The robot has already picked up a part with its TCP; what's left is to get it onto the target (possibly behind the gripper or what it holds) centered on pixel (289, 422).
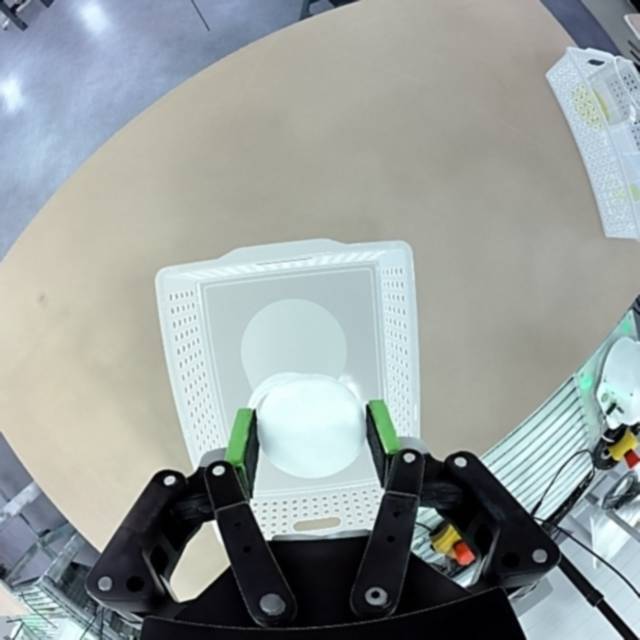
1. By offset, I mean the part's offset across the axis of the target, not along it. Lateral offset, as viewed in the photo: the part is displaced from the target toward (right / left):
Right
